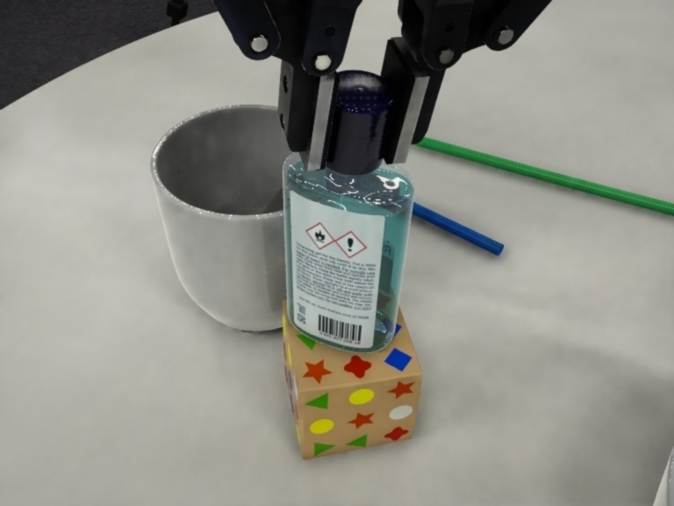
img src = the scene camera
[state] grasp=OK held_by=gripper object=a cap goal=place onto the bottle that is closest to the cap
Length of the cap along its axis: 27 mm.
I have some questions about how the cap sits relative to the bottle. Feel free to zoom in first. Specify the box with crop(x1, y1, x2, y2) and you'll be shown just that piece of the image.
crop(280, 60, 420, 200)
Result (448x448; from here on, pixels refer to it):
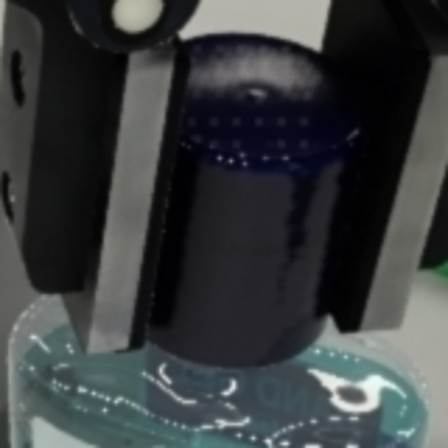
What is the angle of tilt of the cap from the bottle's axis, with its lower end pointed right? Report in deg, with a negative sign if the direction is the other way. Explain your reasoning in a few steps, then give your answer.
Lower end at x=222, y=300
20 mm back along its center line: x=246, y=148
If it were straight, that would be at x=230, y=140
The difference has a component of 17.1 px right
At about 9.65 px/mm, that's 17.1 / 9.65 = 1.8 mm
Its upper end leans asin(1.8 / 20) = 5° that way, so its lower end points left
=> -5
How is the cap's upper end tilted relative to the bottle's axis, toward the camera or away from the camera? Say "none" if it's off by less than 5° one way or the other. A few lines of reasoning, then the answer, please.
If it were straight, the cap would be seen about 55° from end-on
It's seen about 52° from end-on
Its upper end leans 55 - 52 = 3° toward the camera, so its lower end points away from the camera
=> none
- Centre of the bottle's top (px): x=218, y=332
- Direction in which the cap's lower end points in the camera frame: [-0.11, 0.67, 0.73]
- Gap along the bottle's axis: 4.6 mm
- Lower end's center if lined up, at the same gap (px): x=220, y=299
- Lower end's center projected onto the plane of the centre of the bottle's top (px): x=220, y=333
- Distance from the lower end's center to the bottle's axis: 0.3 mm
